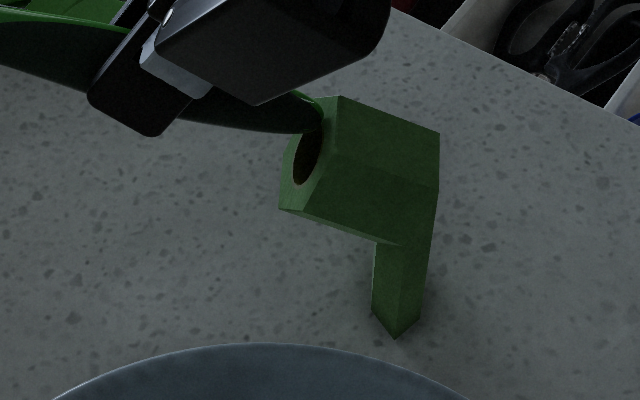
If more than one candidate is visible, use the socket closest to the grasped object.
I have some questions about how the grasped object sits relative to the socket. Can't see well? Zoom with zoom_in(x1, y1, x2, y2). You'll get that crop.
zoom_in(190, 0, 410, 220)
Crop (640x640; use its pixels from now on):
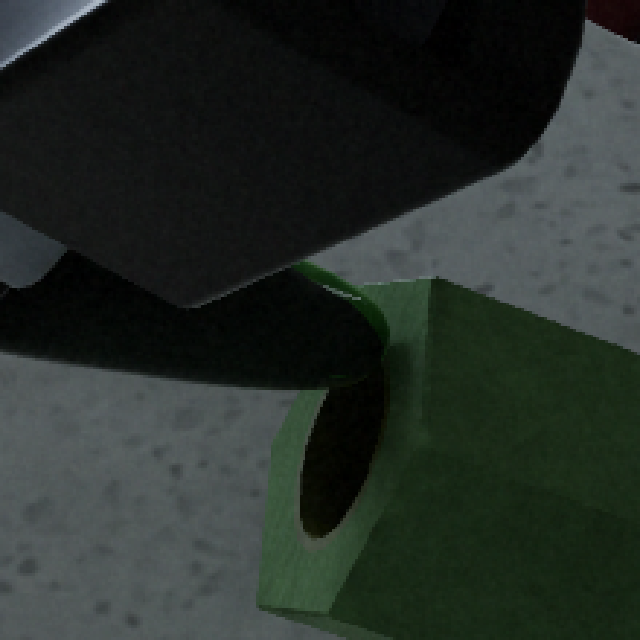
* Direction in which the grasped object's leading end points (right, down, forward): [0.93, 0.23, 0.28]
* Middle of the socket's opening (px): (341, 444)
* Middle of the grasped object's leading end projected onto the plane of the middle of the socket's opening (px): (392, 350)
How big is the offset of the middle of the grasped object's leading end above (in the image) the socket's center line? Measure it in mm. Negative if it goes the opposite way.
10.1
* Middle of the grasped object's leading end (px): (387, 348)
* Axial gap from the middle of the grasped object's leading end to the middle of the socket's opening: 0.5 mm
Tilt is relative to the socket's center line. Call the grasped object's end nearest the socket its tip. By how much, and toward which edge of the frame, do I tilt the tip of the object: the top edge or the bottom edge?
5° toward the bottom edge
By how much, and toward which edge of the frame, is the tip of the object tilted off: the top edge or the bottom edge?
5° toward the top edge
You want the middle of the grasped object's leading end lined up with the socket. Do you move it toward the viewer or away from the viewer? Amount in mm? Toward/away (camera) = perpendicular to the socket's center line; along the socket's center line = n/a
Away, 4.2 mm
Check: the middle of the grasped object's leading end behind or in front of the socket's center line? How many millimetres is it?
In front, 4.2 mm
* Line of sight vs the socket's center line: 69°
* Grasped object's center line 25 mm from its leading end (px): (135, 282)
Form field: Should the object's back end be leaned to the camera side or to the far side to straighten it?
The back end should be leaned 5° to the camera side.
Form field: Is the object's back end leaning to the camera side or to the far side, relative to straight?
The back end leans 5° to the far side.
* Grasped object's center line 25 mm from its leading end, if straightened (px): (148, 260)
